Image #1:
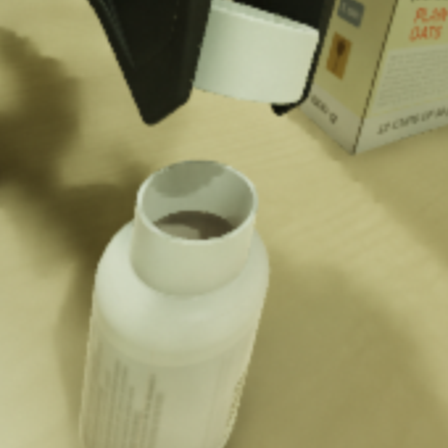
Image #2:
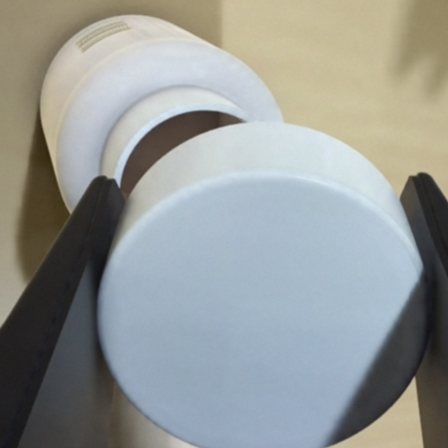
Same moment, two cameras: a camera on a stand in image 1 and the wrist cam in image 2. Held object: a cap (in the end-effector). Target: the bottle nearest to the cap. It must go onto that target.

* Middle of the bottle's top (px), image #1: (200, 196)
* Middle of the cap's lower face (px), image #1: (220, 74)
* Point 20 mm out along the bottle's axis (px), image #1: (210, 137)
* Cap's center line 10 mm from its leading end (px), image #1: (231, 38)
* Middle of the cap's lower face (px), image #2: (263, 264)
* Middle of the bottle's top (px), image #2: (202, 192)
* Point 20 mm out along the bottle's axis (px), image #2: (228, 224)
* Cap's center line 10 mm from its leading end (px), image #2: (264, 296)
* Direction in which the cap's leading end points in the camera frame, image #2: [-0.04, -0.44, 0.90]
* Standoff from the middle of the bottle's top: 40 mm
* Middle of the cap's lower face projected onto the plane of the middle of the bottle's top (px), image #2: (205, 192)
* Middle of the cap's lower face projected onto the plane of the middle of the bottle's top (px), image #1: (198, 197)
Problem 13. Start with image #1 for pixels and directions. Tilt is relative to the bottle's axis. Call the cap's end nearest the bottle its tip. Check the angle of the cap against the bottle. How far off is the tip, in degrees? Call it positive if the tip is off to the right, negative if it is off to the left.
-7°
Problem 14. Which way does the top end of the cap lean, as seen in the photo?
Right
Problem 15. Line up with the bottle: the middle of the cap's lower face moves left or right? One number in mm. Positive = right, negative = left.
0
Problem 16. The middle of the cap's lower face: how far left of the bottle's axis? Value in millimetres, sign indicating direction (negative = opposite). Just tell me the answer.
0
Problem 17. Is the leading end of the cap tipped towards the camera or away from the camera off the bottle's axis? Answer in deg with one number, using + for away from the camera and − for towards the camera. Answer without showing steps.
-15
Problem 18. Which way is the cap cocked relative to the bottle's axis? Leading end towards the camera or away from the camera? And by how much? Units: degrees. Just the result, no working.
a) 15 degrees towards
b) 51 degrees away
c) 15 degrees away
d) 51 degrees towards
a
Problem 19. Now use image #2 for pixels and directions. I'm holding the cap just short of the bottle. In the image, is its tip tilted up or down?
Up
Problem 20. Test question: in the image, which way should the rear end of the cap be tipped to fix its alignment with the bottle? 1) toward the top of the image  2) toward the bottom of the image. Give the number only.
1
